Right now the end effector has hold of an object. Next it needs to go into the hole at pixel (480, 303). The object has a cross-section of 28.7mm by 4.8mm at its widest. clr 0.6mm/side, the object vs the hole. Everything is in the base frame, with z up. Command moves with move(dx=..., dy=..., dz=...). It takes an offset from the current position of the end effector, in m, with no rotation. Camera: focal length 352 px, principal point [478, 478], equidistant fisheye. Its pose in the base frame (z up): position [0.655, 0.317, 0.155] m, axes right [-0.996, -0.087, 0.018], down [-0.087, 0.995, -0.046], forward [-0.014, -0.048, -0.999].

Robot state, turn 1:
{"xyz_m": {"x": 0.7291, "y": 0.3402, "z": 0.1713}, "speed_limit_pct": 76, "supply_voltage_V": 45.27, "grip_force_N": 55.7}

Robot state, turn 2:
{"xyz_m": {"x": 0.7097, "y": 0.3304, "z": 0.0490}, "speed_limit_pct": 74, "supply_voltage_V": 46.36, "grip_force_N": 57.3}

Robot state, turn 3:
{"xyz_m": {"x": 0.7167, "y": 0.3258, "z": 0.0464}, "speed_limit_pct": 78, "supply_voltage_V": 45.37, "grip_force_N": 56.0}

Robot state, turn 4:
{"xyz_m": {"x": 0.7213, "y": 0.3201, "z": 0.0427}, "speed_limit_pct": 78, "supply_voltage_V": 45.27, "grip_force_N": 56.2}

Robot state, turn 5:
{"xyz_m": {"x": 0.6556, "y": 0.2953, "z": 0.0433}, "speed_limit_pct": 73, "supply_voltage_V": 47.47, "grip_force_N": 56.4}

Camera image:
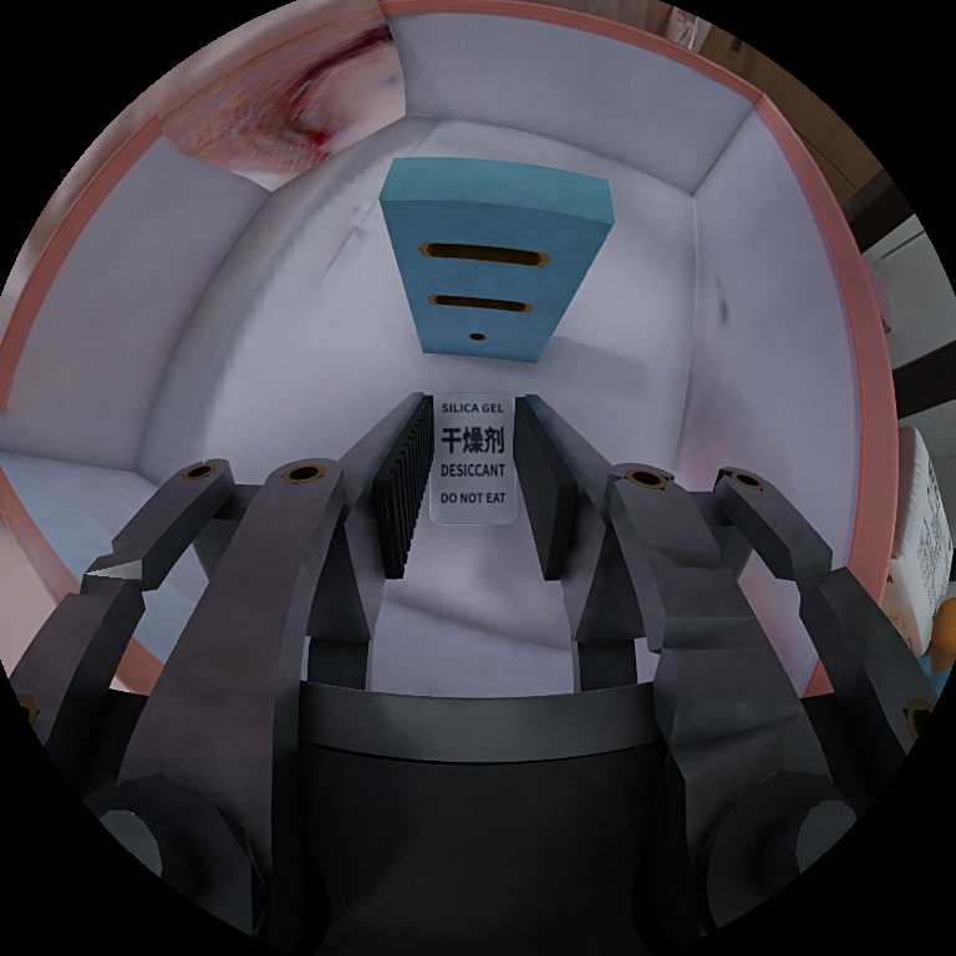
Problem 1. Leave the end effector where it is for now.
move(dx=0.0000, dy=0.0000, dz=0.0000)
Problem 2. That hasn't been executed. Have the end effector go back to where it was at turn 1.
move(dx=0.0735, dy=0.0449, dz=0.1280)
